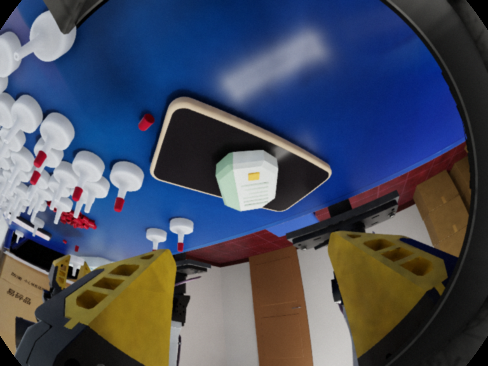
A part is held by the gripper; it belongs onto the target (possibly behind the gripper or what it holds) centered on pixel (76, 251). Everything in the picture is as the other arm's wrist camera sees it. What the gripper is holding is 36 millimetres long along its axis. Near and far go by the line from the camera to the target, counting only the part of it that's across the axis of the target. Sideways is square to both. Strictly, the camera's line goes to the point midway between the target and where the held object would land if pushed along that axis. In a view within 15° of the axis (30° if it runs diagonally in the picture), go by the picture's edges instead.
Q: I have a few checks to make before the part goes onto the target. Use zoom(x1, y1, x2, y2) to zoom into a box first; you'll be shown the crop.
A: zoom(40, 200, 140, 300)
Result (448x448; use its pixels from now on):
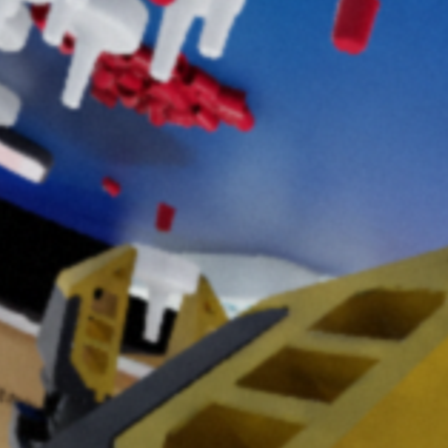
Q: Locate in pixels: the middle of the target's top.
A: (162, 230)
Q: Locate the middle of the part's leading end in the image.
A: (165, 256)
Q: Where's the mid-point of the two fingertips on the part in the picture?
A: (165, 259)
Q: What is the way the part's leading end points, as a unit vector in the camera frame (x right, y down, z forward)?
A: [-0.05, -0.82, 0.58]
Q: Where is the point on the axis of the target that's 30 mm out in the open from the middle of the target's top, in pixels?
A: (149, 299)
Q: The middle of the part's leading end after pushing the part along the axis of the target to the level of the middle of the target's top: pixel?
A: (170, 232)
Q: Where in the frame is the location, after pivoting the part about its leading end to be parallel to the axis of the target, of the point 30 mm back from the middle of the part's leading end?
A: (153, 326)
